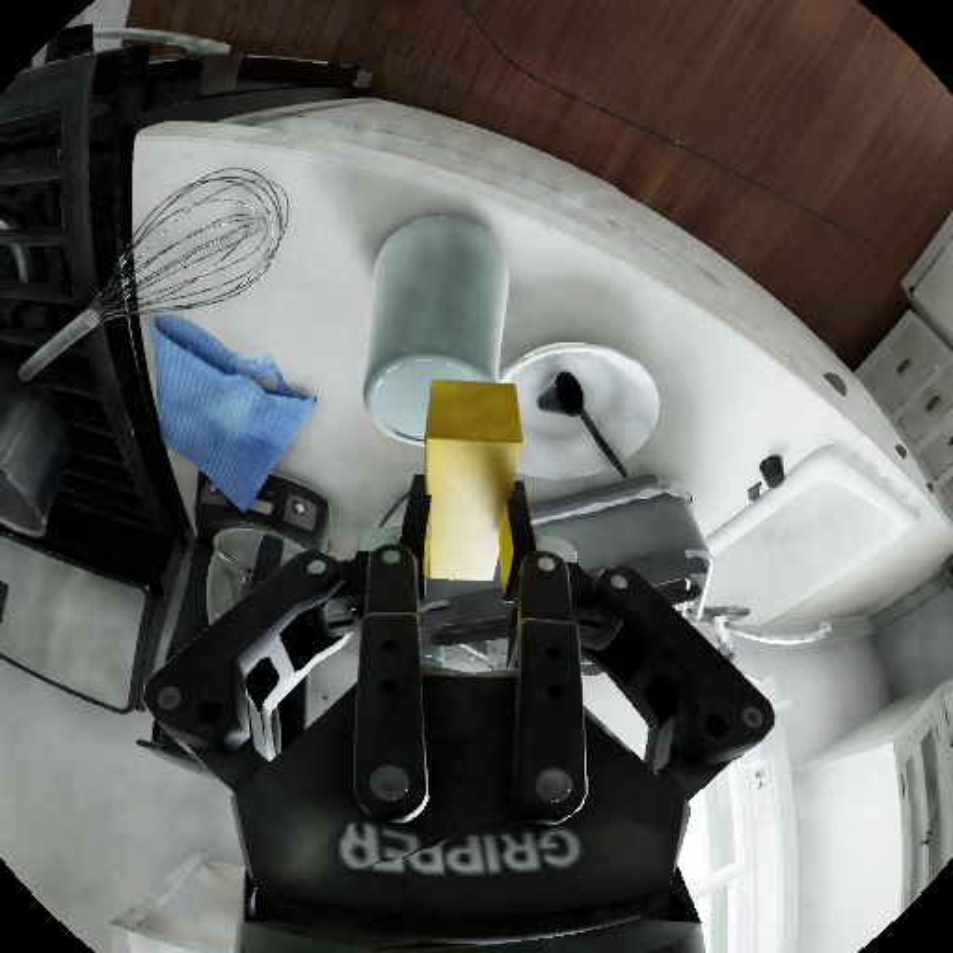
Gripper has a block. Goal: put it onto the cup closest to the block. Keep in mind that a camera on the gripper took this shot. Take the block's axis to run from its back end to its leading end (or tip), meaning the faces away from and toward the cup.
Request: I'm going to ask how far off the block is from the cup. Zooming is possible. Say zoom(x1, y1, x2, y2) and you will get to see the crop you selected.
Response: zoom(260, 240, 630, 610)
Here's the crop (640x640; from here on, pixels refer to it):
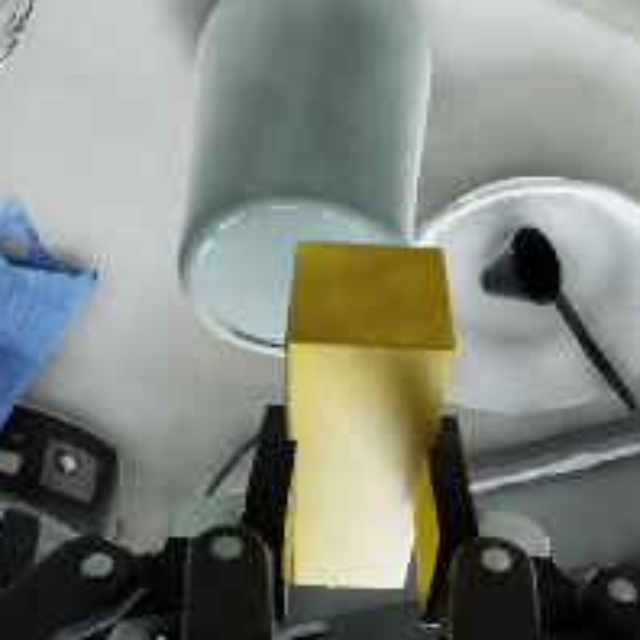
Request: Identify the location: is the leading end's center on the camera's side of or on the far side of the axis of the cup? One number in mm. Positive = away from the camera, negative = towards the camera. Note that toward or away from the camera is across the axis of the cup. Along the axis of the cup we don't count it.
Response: +2.9
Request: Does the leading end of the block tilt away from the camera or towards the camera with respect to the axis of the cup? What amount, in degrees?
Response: away, 3 degrees
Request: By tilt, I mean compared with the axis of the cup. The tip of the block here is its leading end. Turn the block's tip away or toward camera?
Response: toward
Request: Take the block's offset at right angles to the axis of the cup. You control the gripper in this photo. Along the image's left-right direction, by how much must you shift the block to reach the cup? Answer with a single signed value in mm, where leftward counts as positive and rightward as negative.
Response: +16.3 mm
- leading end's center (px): [357, 392]
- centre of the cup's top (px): [292, 281]
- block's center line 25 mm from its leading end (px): [357, 486]
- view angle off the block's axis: 48 degrees
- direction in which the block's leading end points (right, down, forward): [-0.01, -0.75, 0.66]
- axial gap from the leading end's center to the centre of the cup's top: 32.3 mm
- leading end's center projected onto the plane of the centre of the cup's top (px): [357, 293]
